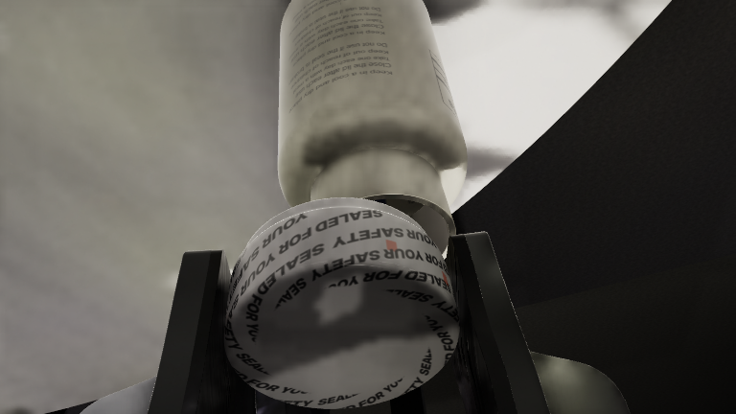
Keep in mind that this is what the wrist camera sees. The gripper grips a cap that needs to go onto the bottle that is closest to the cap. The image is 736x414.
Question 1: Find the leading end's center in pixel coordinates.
(339, 271)

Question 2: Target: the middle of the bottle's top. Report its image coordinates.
(382, 245)

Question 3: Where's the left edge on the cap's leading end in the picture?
(241, 282)

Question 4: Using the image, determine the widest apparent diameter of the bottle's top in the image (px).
150 px

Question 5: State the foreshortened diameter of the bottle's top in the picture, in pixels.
91 px

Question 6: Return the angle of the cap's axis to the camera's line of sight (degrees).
46°

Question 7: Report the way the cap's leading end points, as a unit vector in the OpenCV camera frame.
[-0.09, -0.64, 0.76]

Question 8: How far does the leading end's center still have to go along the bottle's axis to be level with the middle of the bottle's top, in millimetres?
14.0 mm

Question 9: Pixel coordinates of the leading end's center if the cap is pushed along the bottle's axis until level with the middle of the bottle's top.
(335, 215)

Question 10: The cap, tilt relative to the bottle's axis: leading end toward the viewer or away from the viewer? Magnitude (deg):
Away, 9°

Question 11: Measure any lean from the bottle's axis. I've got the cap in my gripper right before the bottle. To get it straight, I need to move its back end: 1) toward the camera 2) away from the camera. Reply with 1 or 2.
2

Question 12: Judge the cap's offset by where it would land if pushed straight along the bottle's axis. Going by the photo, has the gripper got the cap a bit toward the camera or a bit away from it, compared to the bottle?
A bit toward the camera, 11.3 mm.

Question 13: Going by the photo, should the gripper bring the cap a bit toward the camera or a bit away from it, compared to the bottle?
A bit away from the camera, 11.3 mm.

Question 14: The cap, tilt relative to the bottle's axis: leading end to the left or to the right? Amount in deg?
Left, 1°
